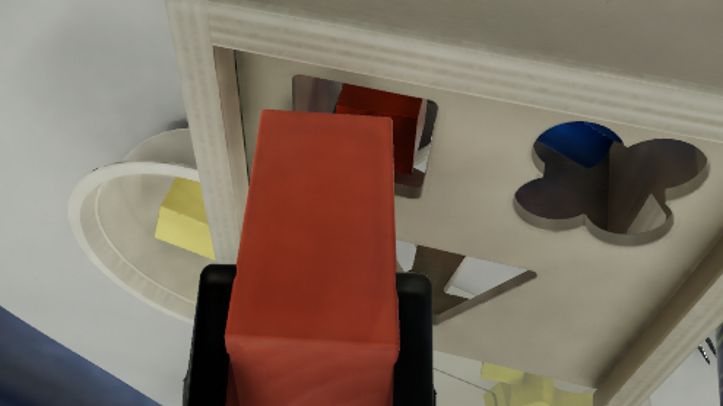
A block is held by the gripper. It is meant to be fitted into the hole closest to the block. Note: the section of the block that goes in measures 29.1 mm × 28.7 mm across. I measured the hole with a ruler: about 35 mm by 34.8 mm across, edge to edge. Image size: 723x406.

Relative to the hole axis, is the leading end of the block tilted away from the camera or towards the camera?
Away
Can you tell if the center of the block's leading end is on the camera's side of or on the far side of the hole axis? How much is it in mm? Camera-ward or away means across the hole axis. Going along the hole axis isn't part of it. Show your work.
Leading end at (325, 161), hole at (360, 141)
Gap along the axis ≈ 13.7 mm
Pushed straight in, it lands at (339, 121)
Its miss has a component of 11.9 px towards the camera
Scale that way ≈ 2.88 px/mm
Offset = 11.9 / 2.88 = 4.1 mm
Final answer: Camera's side, 4.1 mm
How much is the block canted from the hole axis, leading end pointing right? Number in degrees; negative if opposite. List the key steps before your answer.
Leading end at (325, 161)
50 mm back along its center line: (312, 340)
If it were straight, that would be at (259, 345)
The difference has a component of 48.7 px right
At about 5.27 px/mm, that's 48.7 / 5.27 = 9.2 mm
Its back end leans asin(9.2 / 50) = 11° that way, so its leading end points left
Final answer: -11
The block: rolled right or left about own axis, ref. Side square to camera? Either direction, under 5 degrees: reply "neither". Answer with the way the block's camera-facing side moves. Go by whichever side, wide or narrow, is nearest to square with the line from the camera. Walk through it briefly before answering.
Across its leading end, its midline runs from (263, 157) to (386, 164)
Square to the camera, that would run from (263, 156) to (386, 165)
So it's rolled about 1° left
Final answer: neither
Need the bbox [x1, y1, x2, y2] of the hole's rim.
[291, 72, 439, 200]
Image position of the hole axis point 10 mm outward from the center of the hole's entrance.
(351, 170)
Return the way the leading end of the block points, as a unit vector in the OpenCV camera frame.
[0.03, -0.76, 0.64]
